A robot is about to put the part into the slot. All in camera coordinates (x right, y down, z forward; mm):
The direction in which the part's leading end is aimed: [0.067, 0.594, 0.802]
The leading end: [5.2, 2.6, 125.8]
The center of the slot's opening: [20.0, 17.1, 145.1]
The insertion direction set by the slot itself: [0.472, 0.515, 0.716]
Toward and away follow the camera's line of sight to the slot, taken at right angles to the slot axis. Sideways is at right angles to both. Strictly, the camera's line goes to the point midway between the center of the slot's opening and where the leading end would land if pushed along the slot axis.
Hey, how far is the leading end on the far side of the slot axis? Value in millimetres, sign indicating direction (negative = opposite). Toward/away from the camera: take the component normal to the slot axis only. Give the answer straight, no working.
1.3

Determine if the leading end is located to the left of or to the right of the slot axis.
Left

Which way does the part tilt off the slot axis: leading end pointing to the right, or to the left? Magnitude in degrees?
21° left
